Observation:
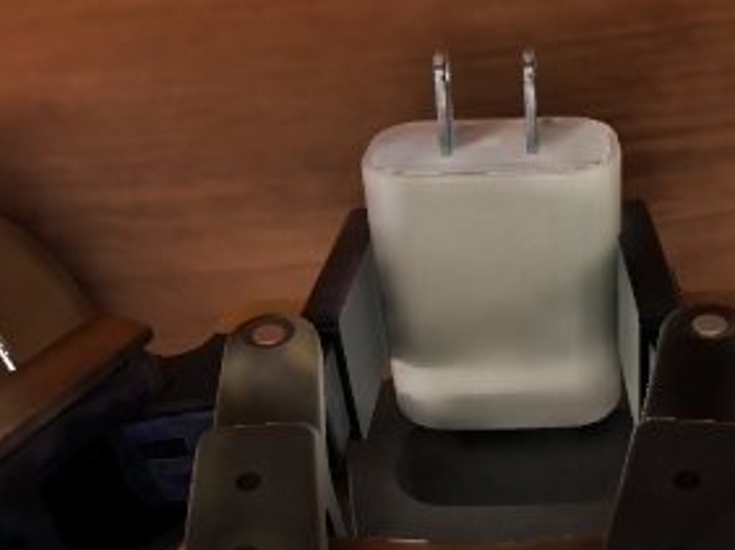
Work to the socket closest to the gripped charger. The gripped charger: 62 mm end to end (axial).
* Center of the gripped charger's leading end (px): [509, 386]
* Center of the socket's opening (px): [527, 453]
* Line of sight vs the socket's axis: 54°
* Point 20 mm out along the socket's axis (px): [518, 348]
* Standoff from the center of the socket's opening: 4 mm
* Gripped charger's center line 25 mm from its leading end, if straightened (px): [497, 259]
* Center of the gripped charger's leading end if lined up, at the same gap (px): [526, 436]
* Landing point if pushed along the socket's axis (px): [510, 403]

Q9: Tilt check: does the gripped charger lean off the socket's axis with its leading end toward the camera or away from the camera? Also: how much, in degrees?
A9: 8° away

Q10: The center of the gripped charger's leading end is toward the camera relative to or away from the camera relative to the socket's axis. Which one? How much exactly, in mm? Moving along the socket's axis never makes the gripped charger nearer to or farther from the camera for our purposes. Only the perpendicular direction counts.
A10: 16 mm away

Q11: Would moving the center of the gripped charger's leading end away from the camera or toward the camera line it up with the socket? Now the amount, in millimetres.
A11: 16 mm toward
